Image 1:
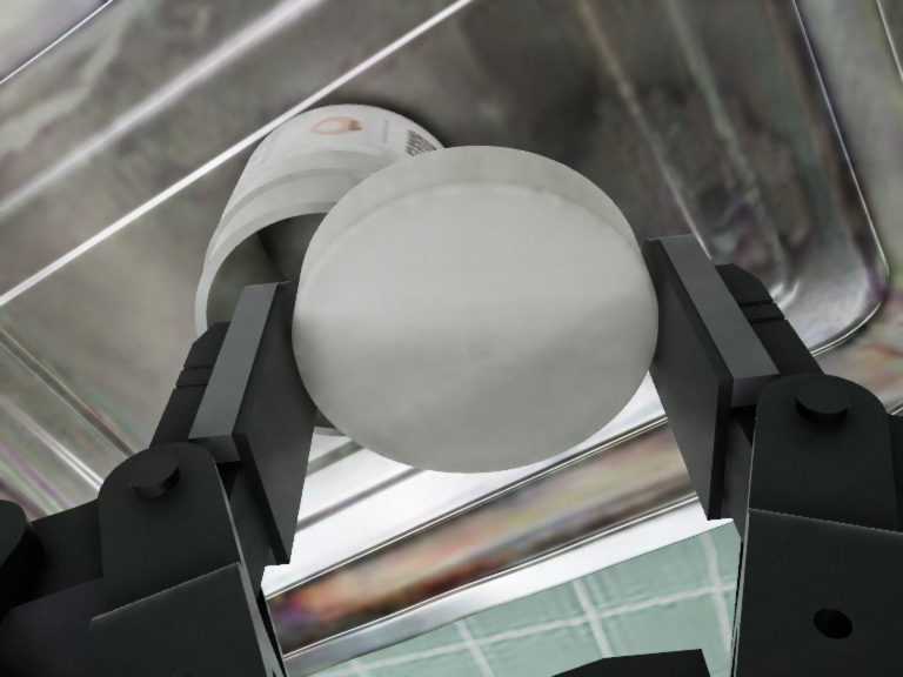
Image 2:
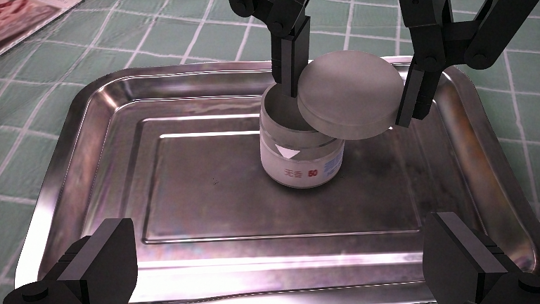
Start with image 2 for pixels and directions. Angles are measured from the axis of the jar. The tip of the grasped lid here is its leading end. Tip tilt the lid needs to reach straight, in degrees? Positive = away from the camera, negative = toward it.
-4°
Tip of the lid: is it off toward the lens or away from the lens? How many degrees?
Away from the lens, 4°
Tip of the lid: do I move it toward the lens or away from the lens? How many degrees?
Toward the lens, 4°
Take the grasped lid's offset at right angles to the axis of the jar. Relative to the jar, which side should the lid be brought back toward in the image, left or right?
Left
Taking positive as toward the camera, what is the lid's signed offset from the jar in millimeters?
+1 mm
